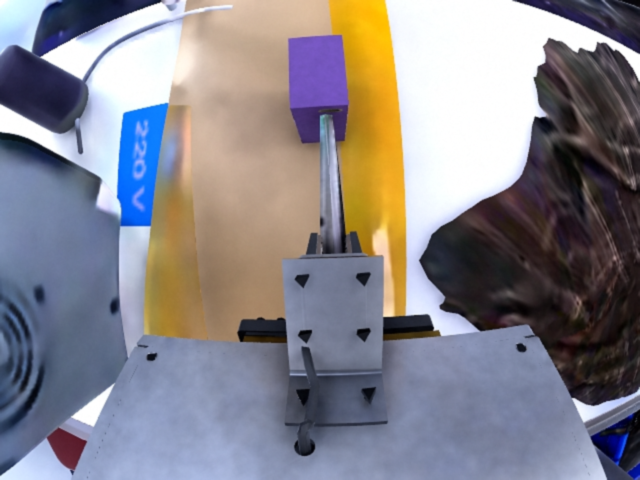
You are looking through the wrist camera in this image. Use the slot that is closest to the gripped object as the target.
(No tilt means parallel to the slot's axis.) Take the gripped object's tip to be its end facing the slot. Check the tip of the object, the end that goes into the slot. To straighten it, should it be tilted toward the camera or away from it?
Away from it
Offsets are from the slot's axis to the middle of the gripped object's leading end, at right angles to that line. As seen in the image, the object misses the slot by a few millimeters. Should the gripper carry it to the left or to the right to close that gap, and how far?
To the right, 2.7 mm
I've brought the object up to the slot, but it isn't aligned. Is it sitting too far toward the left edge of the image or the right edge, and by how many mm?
The left edge, 2.7 mm
